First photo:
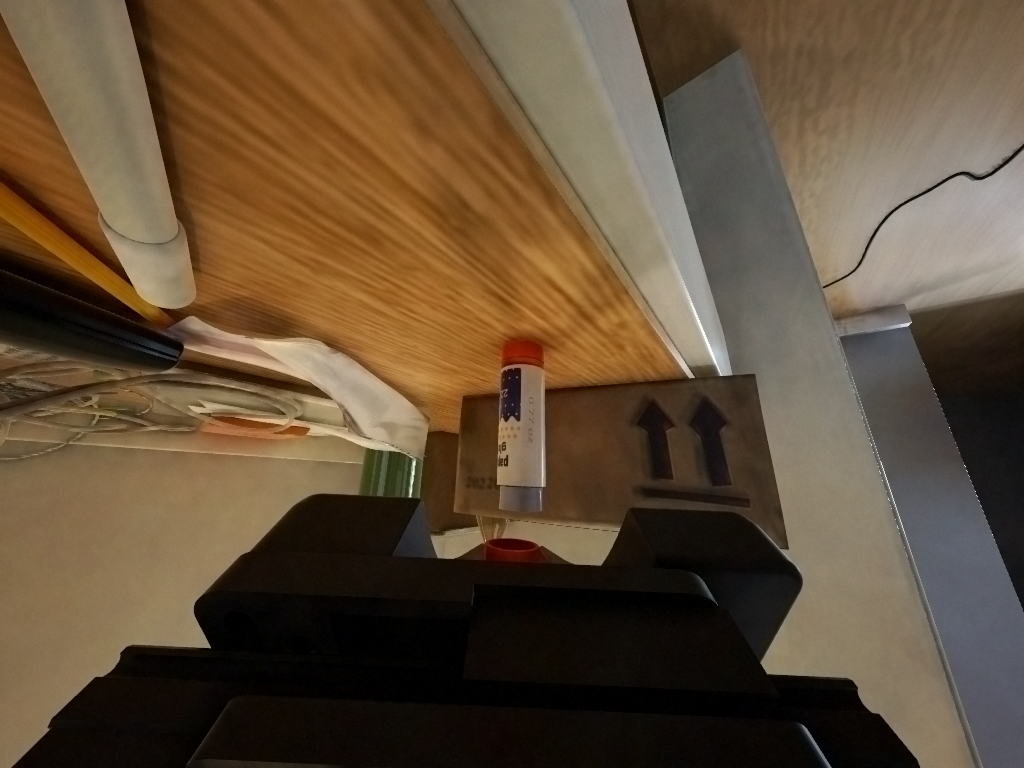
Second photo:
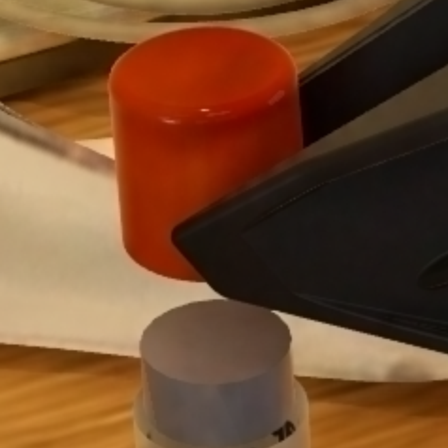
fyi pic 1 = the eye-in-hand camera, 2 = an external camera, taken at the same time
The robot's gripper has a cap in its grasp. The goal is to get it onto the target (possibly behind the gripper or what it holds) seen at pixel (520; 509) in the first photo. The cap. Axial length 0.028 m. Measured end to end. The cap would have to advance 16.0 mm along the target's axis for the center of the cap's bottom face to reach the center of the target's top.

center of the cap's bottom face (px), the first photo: x=512, y=544
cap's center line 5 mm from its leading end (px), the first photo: x=511, y=555
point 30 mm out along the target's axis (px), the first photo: x=518, y=577
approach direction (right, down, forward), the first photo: [0.04, -0.95, 0.30]
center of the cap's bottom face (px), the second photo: x=216, y=233
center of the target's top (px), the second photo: x=215, y=340
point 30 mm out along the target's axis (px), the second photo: x=205, y=163
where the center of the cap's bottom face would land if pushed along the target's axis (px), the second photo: x=221, y=327
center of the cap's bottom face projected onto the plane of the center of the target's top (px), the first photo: x=513, y=509
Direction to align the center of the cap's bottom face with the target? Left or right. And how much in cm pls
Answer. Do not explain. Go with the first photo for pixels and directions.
0.36 cm right
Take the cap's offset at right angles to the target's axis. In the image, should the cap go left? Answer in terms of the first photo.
No
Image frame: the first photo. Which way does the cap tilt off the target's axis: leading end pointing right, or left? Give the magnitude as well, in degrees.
1° right
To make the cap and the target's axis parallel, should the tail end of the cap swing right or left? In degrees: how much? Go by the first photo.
1° right
